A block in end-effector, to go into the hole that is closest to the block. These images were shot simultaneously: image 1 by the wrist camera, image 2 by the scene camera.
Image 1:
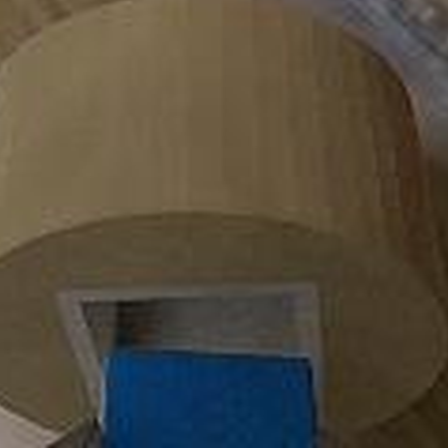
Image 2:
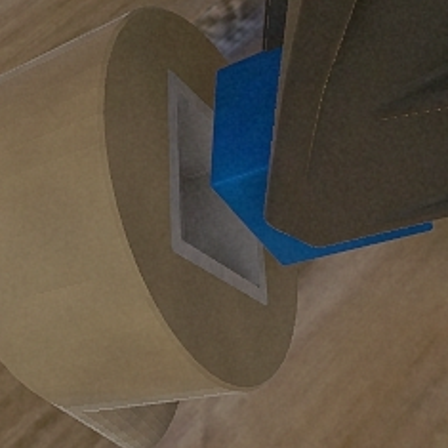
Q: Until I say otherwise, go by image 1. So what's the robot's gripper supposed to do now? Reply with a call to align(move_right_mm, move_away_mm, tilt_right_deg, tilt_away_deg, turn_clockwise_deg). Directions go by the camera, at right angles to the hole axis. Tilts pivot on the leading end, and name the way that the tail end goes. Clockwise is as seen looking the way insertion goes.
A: align(-0.3, 3.6, -1, 0, -12)
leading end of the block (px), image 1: (199, 397)
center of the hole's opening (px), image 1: (197, 350)
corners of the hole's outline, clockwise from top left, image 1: (78, 301), (295, 293), (305, 394), (110, 400)
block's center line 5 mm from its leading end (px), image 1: (199, 440)
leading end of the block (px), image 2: (248, 169)
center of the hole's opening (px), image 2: (220, 192)
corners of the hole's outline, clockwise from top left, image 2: (176, 88), (249, 157), (260, 288), (180, 239)
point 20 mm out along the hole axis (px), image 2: (328, 160)
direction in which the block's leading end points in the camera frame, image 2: [-0.83, 0.26, 0.50]
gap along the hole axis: 7.4 mm
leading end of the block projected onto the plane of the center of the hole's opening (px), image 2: (210, 181)
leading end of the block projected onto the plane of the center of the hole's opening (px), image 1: (199, 337)

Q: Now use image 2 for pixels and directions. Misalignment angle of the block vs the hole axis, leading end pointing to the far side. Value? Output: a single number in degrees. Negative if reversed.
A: -0.2

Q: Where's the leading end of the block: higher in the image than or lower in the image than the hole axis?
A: higher

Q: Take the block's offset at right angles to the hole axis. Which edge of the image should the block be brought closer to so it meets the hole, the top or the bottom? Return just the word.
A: bottom
